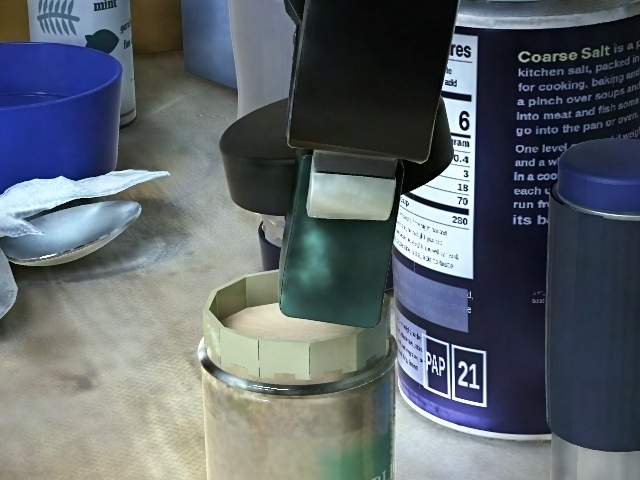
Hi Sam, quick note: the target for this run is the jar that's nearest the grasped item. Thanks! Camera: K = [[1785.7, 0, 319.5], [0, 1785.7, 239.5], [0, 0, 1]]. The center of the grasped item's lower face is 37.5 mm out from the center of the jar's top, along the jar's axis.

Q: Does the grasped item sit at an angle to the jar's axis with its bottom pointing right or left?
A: right
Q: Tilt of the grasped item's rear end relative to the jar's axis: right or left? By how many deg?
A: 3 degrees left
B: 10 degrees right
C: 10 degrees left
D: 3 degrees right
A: C
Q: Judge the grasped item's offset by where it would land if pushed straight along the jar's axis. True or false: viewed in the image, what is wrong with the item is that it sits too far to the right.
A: True
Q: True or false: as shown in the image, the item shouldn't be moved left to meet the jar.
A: False
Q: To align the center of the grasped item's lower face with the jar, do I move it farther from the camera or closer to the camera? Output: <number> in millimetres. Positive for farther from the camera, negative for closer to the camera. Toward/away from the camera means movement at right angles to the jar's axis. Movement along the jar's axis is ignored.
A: 14.7
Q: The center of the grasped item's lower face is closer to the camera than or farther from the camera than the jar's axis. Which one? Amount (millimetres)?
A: 14.7 mm closer
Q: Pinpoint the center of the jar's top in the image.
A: [296, 303]
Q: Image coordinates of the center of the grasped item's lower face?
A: [342, 173]
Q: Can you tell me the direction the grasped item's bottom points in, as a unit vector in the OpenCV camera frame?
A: [0.19, 0.91, 0.37]
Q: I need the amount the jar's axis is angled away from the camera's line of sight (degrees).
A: 66
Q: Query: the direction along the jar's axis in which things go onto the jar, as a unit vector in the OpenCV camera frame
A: [0.01, 0.93, 0.37]
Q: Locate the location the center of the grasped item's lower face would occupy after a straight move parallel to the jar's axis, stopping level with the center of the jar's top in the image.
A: [343, 329]
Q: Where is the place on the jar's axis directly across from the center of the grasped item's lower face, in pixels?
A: [293, 152]
